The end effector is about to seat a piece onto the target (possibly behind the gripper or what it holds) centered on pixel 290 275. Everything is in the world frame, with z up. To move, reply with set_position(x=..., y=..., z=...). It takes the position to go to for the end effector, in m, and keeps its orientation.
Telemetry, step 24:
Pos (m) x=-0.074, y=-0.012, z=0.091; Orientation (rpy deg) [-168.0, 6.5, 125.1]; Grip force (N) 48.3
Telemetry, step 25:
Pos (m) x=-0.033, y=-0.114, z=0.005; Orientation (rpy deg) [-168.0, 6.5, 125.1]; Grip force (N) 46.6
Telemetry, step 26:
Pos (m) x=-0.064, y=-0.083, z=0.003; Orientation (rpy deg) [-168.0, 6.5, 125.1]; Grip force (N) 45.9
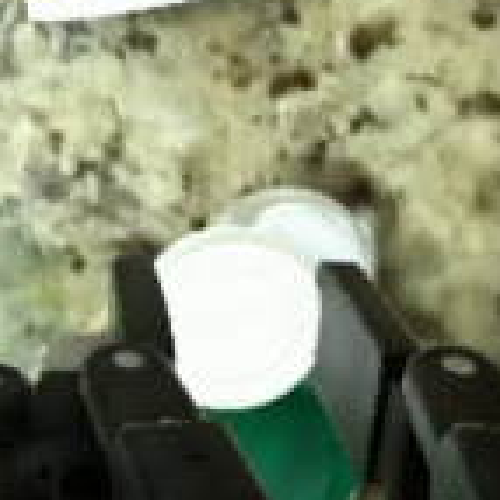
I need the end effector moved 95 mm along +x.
set_position(x=0.031, y=-0.083, z=0.003)

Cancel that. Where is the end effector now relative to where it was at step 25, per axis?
x=-0.031, y=0.031, z=-0.002

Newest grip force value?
45.9 N
